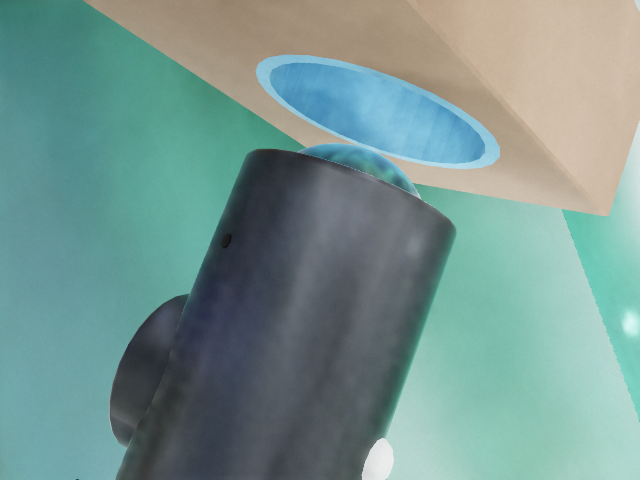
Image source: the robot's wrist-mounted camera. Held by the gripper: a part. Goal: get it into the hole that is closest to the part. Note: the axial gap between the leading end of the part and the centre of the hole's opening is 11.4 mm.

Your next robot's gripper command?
Shift the part 11.0 mm to the far side. Then push it straight in.
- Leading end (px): [367, 152]
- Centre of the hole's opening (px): [375, 118]
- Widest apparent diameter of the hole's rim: 227 px
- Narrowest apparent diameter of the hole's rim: 67 px
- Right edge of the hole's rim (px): [482, 156]
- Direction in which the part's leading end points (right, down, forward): [0.35, -0.93, 0.13]
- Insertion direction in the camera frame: [0.35, -0.93, 0.11]
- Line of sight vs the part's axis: 74 deg
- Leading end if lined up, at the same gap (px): [359, 161]
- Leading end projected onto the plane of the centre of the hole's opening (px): [384, 106]
